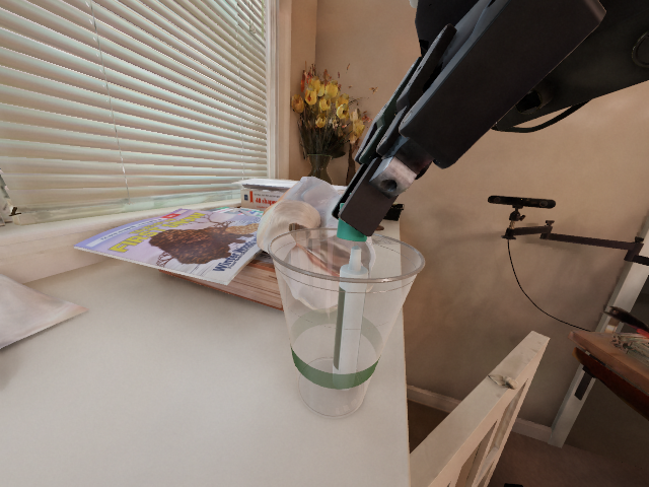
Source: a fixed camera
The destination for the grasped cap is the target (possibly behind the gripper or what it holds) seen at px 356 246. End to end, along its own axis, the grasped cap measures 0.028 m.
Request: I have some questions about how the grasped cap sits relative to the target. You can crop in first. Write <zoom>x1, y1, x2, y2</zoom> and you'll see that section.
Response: <zoom>290, 190, 400, 300</zoom>
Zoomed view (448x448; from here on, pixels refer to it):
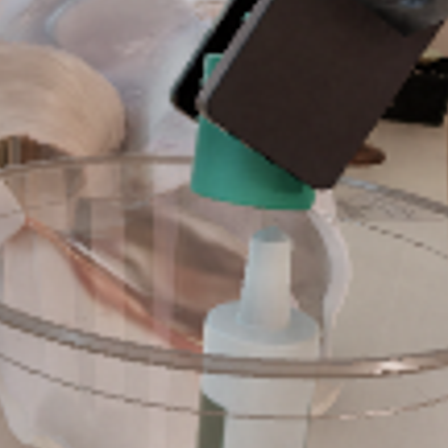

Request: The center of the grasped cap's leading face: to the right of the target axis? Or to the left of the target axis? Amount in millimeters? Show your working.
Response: Lower end at [250, 201], target at [272, 228]
Gap along the axis ≈ 4.6 mm
Pushed straight on, it lands at [247, 230]
Its miss has a component of 25.1 px left
Scale that way ≈ 6.64 px/mm
Offset = 25.1 / 6.64 = 3.8 mm
Answer: 3.8 mm left

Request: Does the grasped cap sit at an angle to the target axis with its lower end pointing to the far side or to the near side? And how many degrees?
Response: 10° to the near side

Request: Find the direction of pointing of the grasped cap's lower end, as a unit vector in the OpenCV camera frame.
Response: [-0.14, 0.98, 0.13]

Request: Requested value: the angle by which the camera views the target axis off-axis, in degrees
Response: 73

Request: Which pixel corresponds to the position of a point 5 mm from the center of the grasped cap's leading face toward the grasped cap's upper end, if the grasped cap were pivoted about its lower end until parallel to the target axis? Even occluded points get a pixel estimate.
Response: [253, 169]
